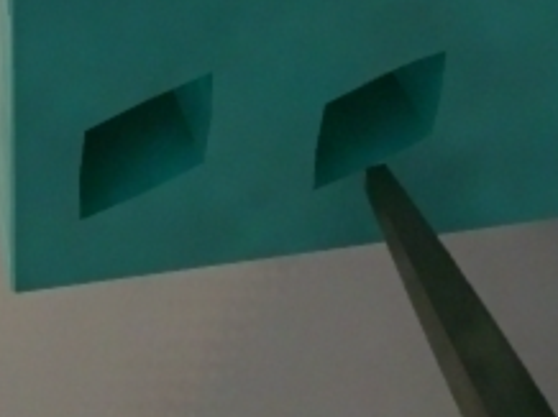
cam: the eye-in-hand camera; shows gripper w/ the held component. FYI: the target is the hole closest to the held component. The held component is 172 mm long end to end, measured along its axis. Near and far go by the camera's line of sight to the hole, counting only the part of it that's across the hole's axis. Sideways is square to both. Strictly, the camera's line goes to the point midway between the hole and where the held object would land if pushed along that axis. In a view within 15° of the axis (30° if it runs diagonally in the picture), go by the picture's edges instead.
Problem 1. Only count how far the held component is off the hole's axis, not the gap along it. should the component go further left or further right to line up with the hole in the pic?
further right
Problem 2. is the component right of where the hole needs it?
no
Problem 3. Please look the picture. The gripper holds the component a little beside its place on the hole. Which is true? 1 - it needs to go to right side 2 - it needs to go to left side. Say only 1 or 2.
1
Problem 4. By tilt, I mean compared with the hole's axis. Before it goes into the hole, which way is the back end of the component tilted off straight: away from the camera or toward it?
The back end is tilted 5° away from the camera.
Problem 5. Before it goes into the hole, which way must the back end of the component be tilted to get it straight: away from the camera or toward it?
The back end must be tilted 5° toward the camera.
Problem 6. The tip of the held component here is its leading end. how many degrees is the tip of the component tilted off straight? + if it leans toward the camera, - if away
+5°
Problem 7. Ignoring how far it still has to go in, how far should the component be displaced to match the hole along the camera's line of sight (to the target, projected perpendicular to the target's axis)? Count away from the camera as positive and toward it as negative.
-3.3 mm
